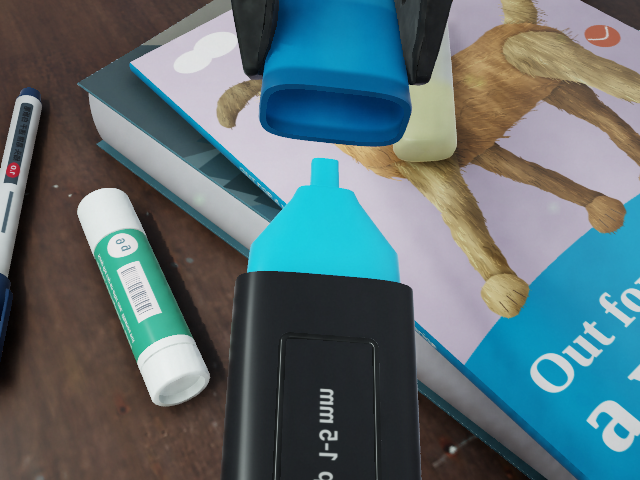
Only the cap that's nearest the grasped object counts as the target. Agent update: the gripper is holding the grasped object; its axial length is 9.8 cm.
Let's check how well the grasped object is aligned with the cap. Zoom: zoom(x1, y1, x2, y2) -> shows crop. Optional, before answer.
zoom(180, 0, 530, 350)
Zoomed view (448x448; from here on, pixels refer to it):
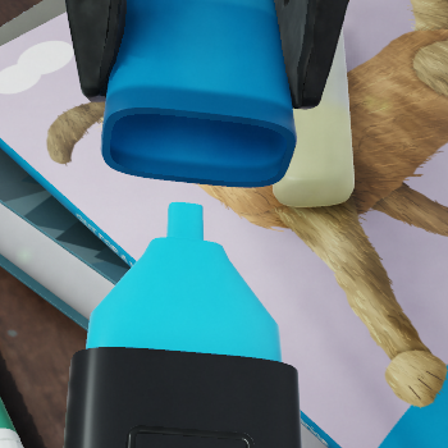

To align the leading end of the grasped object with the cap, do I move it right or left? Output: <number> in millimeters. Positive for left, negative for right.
-2

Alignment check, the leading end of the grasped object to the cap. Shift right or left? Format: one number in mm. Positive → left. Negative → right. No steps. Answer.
-2

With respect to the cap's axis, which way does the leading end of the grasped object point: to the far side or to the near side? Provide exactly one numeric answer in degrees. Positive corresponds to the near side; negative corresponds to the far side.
8

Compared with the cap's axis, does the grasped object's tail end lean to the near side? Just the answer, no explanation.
no

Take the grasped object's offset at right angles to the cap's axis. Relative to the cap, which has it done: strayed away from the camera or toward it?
away

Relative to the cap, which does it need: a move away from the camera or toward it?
toward

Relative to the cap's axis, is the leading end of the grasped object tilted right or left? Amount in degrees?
right, 1 degree
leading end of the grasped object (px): x=185, y=202
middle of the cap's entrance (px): x=198, y=149
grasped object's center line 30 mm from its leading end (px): x=182, y=411
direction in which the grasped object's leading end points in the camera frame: [0.02, -0.88, 0.48]
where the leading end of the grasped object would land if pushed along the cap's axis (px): x=185, y=153
